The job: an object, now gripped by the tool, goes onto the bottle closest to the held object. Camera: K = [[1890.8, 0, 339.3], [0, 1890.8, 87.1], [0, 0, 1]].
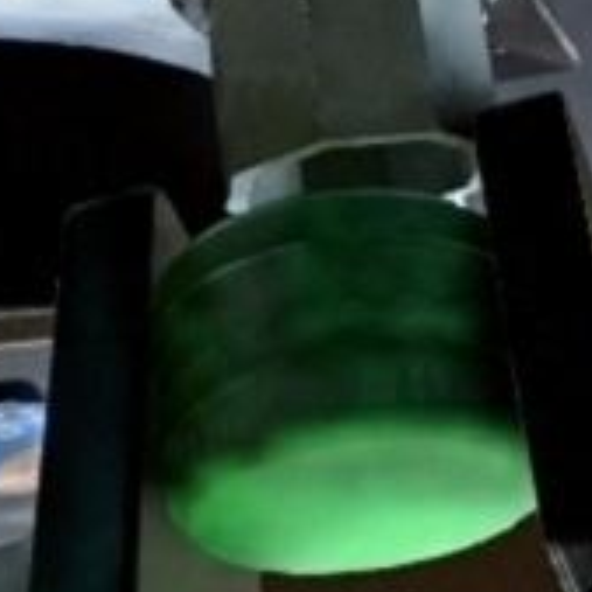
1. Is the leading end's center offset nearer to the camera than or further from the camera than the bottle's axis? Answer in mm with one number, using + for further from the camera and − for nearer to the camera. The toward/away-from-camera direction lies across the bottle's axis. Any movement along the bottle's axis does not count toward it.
-3

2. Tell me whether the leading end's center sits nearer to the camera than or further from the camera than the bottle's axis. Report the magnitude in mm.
nearer, 3 mm

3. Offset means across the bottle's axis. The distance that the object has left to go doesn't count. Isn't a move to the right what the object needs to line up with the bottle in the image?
Yes

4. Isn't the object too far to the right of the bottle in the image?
No

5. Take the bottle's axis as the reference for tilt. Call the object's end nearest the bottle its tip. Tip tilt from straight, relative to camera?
12° away from the camera.
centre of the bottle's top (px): (364, 182)
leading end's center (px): (334, 271)
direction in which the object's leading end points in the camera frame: [-0.12, -0.83, 0.54]
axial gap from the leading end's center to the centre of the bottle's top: 7 mm
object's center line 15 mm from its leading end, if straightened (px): (363, 491)
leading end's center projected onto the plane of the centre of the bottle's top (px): (321, 173)
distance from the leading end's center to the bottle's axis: 4 mm
